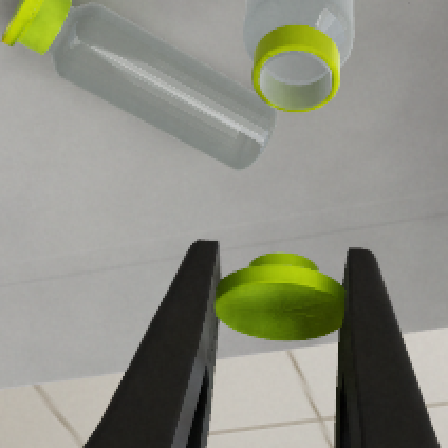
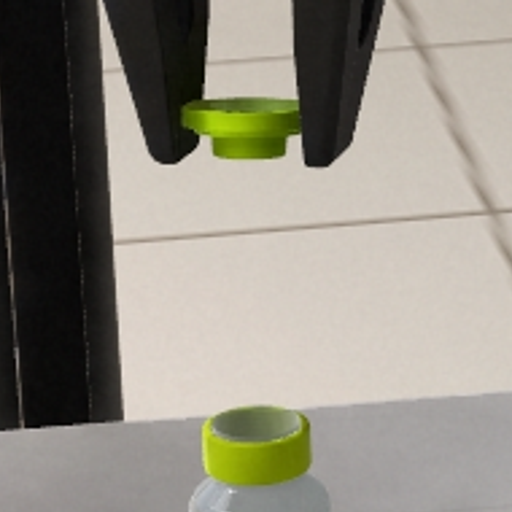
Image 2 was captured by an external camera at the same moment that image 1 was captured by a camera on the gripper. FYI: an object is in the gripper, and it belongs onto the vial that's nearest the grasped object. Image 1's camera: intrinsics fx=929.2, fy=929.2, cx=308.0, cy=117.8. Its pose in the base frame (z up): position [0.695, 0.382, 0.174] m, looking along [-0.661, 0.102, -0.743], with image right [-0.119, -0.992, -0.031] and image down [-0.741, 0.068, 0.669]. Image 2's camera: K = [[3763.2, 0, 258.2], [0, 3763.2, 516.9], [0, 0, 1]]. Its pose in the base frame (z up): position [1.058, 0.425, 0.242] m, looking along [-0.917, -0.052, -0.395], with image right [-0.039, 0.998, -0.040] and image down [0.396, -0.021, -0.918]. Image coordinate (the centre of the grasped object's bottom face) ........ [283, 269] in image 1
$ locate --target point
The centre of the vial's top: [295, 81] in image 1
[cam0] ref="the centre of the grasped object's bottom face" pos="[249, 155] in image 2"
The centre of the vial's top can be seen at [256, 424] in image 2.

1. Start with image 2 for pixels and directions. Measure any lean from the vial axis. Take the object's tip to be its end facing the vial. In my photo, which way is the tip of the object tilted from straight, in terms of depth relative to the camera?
Toward the camera
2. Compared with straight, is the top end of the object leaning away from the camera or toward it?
Away
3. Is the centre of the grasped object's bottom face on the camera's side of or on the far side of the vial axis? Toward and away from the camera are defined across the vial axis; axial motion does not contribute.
far side
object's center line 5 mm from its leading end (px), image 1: [281, 303]
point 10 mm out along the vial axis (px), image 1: [292, 123]
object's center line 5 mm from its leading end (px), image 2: [249, 116]
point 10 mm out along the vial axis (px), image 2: [253, 352]
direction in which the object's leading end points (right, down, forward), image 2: [0.00, 0.98, 0.21]
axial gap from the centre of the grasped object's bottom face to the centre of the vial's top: 35.9 mm
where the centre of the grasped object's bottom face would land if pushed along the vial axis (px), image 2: [260, 416]
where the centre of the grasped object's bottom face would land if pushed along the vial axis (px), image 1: [294, 94]
